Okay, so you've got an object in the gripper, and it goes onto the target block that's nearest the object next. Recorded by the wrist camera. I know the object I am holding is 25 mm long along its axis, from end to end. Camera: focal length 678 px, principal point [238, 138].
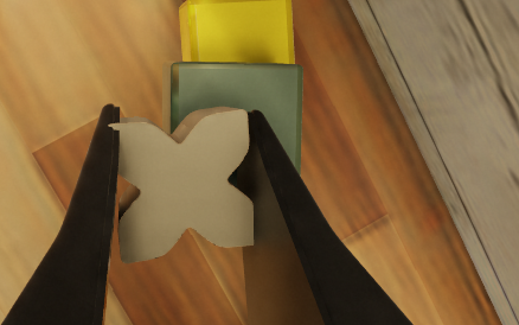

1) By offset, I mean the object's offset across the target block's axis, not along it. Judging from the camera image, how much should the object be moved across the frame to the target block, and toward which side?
14.6 mm toward the right
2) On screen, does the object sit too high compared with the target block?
No
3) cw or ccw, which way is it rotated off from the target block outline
ccw
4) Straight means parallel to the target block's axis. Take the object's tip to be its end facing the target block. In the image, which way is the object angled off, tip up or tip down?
Tip down
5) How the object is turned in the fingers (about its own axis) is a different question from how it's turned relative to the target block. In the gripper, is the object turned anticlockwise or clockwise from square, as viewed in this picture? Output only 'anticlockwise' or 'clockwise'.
anticlockwise
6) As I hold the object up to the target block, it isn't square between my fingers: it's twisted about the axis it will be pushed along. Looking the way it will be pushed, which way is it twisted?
Counterclockwise
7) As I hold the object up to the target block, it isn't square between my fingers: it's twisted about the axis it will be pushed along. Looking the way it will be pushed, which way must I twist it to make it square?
Clockwise
